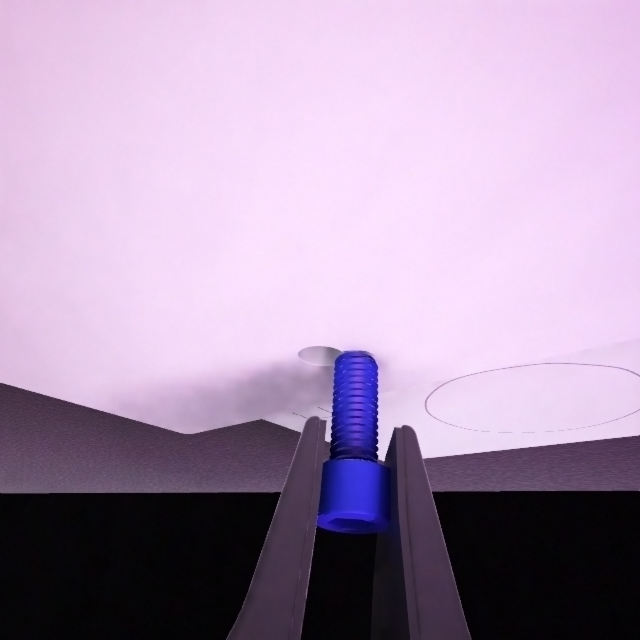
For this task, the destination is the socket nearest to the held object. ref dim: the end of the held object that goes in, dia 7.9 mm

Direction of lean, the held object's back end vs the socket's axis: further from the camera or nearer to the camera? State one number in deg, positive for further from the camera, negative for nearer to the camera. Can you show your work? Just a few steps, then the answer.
If it were straight, the held object would be seen about 67° from end-on
It's seen about 59° from end-on
Its back end leans 67 - 59 = 8° nearer to the camera, so its leading end points further from the camera
Final answer: -8
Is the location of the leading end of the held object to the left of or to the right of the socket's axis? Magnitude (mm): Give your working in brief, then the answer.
Leading end at (356, 363), socket at (321, 356)
Gap along the axis ≈ 1.3 mm
Pushed straight in, it lands at (356, 357)
Its miss has a component of 34.5 px to the right
Scale that way ≈ 5.41 px/mm
Offset = 34.5 / 5.41 = 6.4 mm
Final answer: Right, 6.4 mm
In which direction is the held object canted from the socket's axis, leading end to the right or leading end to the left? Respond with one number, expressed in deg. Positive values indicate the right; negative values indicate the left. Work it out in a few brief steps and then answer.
Leading end at (356, 363)
20 mm back along its center line: (353, 472)
If it were straight, that would be at (353, 476)
The difference has a component of 0.3 px to the left
At about 6.24 px/mm, that's 0.3 / 6.24 = 0.0 mm
Its back end leans asin(0.0 / 20) = 0° that way
Final answer: 0
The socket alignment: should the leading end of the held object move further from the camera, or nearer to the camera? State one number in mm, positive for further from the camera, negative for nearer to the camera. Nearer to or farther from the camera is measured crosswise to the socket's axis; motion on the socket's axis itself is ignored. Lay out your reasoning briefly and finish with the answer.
Leading end at (356, 363), socket at (321, 356)
Gap along the axis ≈ 1.3 mm
Pushed straight in, it lands at (356, 357)
Its miss has a component of 1.5 px nearer to the camera
Scale that way ≈ 2.18 px/mm
Offset = 1.5 / 2.18 = 0.7 mm
Final answer: 0.7
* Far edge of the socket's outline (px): (322, 366)
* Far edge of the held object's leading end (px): (355, 374)
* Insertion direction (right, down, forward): [0.06, -0.88, 0.47]
